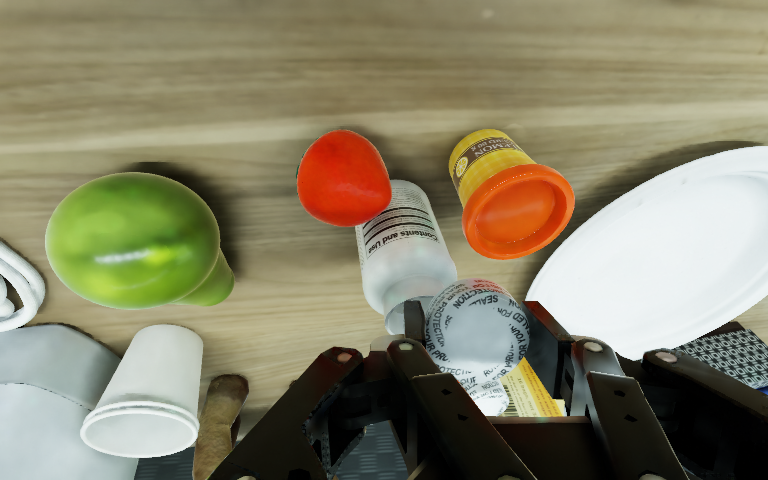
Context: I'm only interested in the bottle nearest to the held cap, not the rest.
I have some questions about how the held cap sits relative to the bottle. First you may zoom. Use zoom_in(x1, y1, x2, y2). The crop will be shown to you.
zoom_in(280, 200, 550, 470)
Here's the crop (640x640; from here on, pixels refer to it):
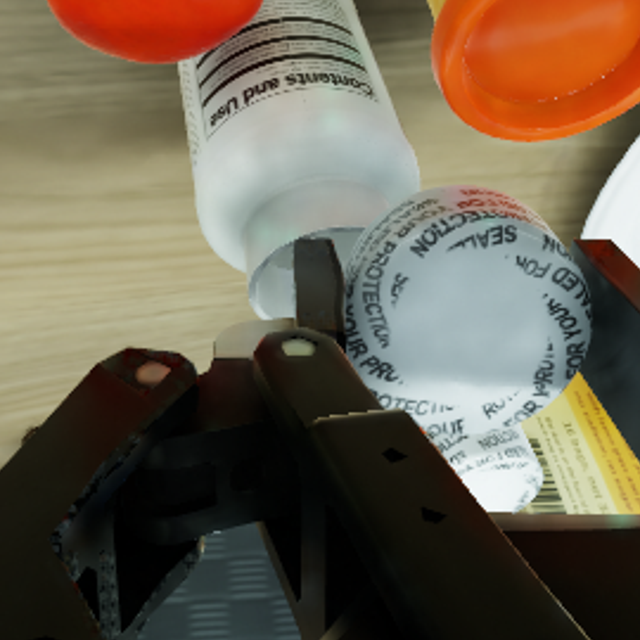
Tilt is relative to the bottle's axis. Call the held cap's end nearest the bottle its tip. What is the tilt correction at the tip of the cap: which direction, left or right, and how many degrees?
Left, 2.1°
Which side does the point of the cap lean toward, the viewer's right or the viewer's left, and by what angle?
The viewer's right, 2.1°
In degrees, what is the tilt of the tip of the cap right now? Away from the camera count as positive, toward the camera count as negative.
+27.3°
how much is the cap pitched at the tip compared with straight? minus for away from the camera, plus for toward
-27.3°
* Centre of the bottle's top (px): (331, 283)
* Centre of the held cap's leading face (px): (453, 283)
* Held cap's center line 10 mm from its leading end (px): (464, 310)
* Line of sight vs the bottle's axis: 53.8°
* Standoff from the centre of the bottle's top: 8.8 mm
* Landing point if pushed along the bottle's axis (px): (438, 245)
